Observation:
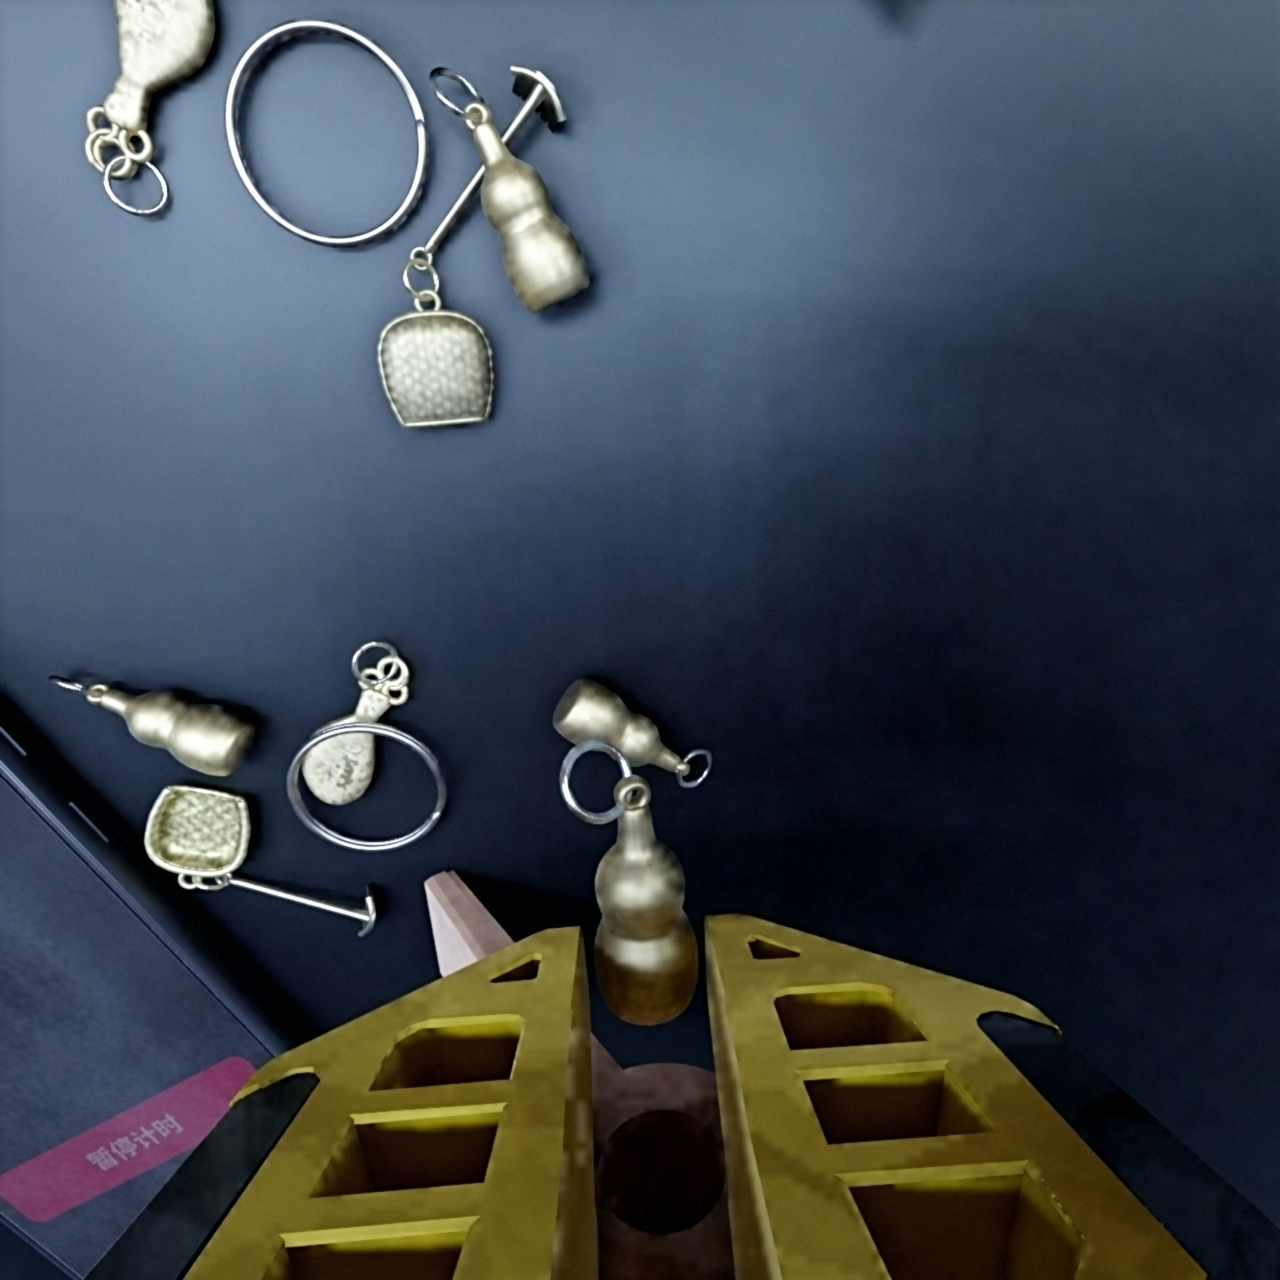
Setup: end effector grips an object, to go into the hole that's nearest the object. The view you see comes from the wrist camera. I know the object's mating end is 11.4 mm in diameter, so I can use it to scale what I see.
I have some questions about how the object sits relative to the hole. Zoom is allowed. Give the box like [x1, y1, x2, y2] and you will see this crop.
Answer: [190, 490, 980, 1280]
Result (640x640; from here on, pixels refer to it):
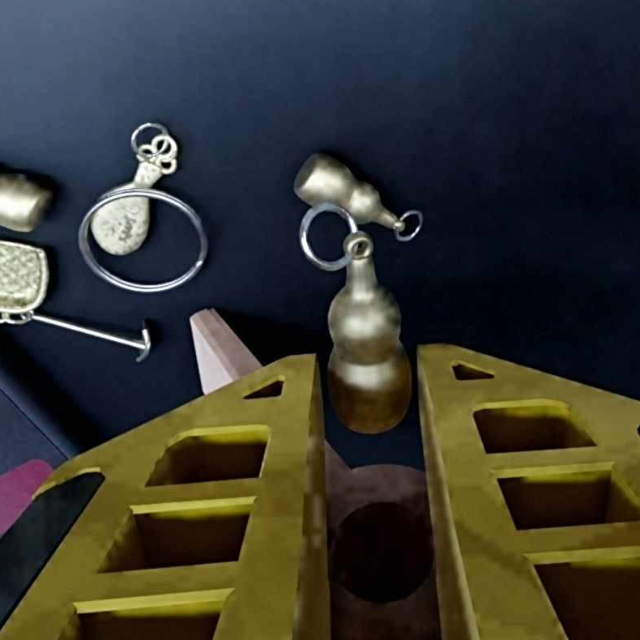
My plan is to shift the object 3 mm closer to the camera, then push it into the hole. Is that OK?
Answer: Yes. It's already straight, so go ahead.
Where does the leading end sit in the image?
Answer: (372, 408)
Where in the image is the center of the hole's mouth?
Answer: (382, 548)
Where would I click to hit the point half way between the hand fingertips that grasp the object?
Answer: (368, 370)
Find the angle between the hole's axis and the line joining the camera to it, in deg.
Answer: 37
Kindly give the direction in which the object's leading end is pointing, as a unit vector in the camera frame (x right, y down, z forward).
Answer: [0.07, 0.95, 0.30]
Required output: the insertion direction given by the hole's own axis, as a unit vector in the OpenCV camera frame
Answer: [0.06, 0.95, 0.32]
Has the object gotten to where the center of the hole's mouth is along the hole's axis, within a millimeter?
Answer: no
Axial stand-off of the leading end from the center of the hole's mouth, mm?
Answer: 23 mm
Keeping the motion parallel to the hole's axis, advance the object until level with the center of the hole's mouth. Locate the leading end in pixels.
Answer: (381, 531)
